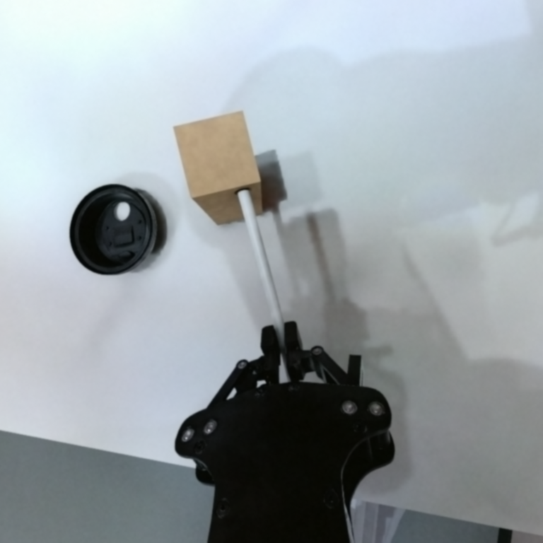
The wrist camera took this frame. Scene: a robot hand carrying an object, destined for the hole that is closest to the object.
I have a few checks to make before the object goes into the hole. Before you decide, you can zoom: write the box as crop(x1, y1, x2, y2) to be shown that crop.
crop(180, 150, 280, 250)
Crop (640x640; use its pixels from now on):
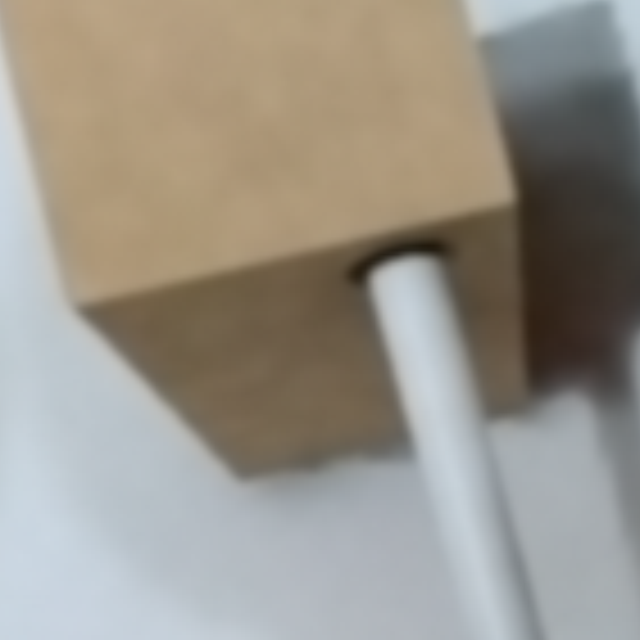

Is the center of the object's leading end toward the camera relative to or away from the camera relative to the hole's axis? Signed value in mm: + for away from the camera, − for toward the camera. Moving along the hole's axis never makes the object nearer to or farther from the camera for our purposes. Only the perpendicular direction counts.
-3.1

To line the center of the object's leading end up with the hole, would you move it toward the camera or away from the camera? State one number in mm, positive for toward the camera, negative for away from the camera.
-3.1

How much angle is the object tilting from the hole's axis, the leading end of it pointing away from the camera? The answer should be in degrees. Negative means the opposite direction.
-1

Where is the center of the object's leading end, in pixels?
[405, 270]

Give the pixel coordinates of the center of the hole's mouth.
[403, 264]

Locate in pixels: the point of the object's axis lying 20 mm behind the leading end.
[454, 458]

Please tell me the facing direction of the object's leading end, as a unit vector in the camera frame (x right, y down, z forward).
[-0.25, -0.97, 0.00]

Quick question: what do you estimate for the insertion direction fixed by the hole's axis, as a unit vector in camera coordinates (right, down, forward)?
[-0.24, -0.97, 0.01]

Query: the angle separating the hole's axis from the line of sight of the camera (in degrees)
71

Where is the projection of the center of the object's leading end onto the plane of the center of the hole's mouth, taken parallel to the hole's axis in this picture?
[401, 254]

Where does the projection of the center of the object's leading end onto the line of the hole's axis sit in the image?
[407, 280]

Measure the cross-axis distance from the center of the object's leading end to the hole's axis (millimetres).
3.1
